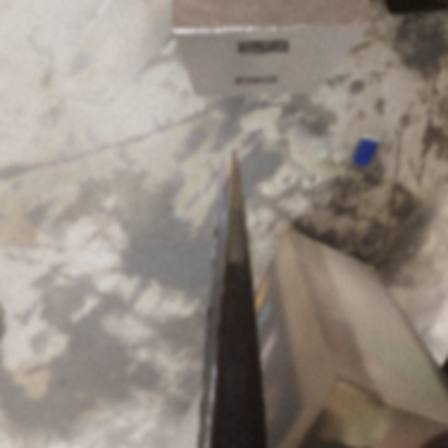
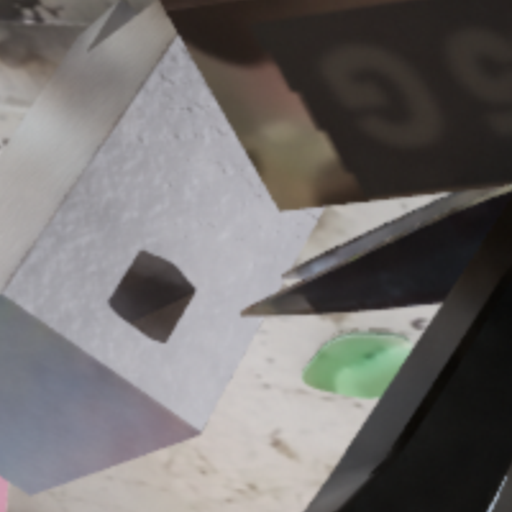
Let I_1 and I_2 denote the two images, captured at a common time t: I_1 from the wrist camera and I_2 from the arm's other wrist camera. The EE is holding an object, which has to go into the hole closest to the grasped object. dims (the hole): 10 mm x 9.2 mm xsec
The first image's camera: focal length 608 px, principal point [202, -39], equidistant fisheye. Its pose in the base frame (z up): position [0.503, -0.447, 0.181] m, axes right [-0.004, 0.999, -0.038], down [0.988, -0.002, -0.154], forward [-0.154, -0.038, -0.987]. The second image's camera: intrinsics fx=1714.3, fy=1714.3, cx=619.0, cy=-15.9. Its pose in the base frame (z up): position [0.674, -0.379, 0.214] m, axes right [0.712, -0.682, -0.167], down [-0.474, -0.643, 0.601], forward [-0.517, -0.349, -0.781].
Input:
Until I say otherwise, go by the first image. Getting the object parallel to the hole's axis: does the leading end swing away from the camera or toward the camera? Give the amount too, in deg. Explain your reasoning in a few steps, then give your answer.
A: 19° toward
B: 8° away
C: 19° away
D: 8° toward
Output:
Leading end at [228, 153]
30 mm back along its center line: [231, 337]
If it were straight, that would be at [231, 333]
The difference has a component of 6.0 px toward the camera
At about 1.42 px/mm, that's 6.0 / 1.42 = 4.2 mm
Its tail end leans asin(4.2 / 30) = 8° that way, so its leading end points away from the camera
=> D
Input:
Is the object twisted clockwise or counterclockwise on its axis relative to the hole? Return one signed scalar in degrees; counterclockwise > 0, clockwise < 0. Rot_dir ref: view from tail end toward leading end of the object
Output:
-16
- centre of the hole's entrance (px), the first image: [264, 47]
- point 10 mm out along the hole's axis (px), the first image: [267, 105]
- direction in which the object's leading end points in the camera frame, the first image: [-0.01, -0.87, 0.50]
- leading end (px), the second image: [263, 294]
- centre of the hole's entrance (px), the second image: [153, 294]
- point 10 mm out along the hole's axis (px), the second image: [190, 276]
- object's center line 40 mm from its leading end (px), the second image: [430, 253]
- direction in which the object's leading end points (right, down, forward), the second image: [-0.59, 0.25, 0.77]
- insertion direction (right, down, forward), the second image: [-0.64, 0.35, 0.69]
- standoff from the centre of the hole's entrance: 17.8 mm
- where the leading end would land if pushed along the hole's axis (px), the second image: [194, 325]
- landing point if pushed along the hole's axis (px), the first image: [225, 48]
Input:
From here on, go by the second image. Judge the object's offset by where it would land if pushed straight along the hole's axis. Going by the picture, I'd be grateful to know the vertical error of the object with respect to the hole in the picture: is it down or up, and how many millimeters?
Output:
Down, 5.8 mm
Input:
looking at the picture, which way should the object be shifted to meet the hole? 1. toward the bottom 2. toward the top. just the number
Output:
2
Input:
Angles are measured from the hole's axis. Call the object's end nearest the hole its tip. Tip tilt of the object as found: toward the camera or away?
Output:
As found, the tip is tilted 7° away from the camera.
